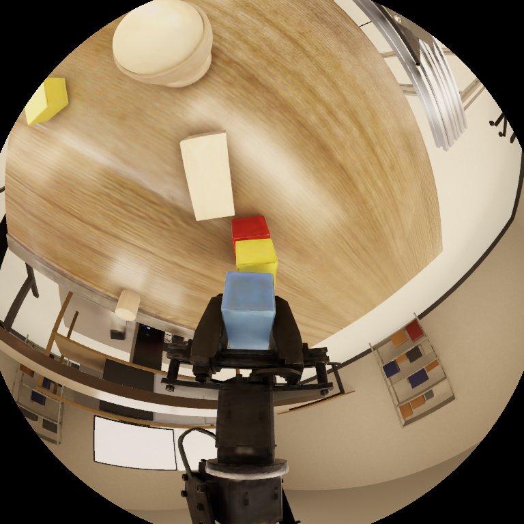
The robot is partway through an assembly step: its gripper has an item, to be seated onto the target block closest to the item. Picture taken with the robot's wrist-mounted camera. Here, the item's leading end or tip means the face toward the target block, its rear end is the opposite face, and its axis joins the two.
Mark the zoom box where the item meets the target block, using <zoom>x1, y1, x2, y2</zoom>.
<zoom>160, 220, 310, 370</zoom>
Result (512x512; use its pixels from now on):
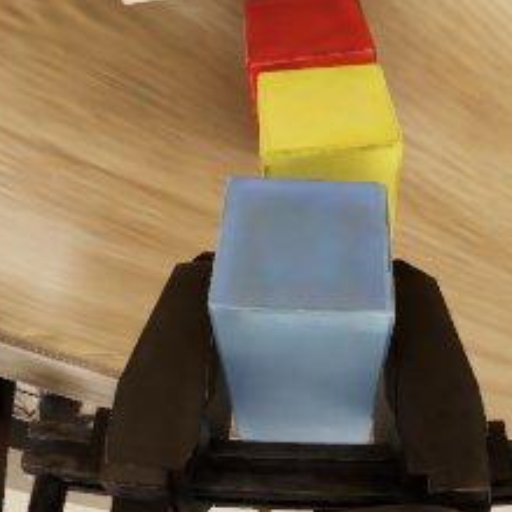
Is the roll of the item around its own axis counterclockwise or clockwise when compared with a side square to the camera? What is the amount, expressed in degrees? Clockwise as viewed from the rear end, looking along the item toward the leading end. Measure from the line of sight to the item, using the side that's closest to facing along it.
Counterclockwise, 1 deg
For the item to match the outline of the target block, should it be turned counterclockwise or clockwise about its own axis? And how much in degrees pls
Counterclockwise, 1 deg
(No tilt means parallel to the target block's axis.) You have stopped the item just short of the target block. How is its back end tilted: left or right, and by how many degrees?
Left, 9°
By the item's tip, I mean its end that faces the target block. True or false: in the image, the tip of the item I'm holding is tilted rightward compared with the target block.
True
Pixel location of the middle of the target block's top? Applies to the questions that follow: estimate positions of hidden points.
(331, 244)
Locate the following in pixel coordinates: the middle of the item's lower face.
(307, 272)
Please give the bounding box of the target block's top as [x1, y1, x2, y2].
[260, 142, 406, 320]
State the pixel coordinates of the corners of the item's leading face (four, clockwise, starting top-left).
(227, 174), (389, 180), (365, 341), (247, 337)
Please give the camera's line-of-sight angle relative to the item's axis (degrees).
54 deg
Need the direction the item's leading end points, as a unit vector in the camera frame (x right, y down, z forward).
[0.00, -0.68, 0.73]
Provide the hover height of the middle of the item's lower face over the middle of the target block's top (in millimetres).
9 mm
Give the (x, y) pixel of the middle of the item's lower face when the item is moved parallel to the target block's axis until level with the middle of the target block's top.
(302, 241)
